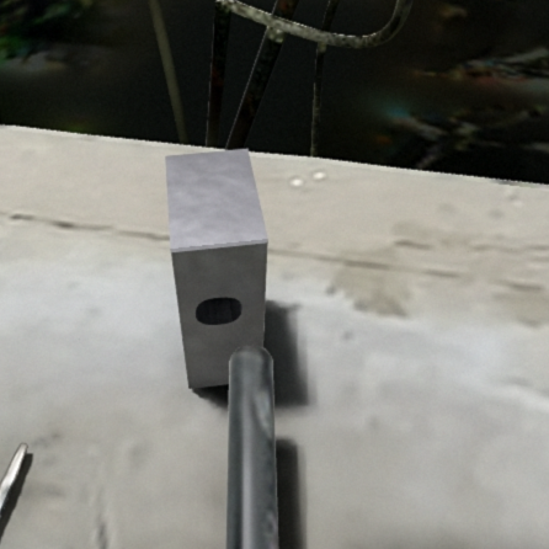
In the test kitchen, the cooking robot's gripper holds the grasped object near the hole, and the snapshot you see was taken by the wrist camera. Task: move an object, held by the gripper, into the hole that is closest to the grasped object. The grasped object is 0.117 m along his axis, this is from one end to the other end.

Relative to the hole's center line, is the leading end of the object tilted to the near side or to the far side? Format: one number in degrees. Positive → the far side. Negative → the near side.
-5
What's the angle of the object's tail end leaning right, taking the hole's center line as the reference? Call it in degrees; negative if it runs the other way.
-8
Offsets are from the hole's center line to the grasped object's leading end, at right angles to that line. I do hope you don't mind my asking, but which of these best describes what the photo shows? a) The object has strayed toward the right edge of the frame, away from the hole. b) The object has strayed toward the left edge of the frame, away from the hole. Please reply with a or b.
a
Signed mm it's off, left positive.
-5.5 mm
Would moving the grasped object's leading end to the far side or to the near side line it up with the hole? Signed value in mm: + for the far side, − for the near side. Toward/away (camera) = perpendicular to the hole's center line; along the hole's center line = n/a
-1.9
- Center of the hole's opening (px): (218,311)
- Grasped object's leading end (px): (250,351)
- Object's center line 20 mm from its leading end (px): (251,454)
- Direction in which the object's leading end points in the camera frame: [0.02, -0.74, 0.67]
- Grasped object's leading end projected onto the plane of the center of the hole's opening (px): (244,312)
